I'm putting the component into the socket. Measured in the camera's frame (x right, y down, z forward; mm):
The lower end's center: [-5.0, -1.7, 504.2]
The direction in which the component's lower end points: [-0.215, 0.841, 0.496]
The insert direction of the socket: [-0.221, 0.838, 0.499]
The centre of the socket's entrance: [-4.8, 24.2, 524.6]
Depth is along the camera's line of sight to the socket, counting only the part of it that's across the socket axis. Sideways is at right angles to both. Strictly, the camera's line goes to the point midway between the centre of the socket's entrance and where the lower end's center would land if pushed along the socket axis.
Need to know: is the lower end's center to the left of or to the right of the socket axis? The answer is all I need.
Left

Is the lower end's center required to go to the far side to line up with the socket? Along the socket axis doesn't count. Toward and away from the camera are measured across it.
Yes

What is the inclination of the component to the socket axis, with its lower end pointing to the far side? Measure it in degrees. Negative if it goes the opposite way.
0
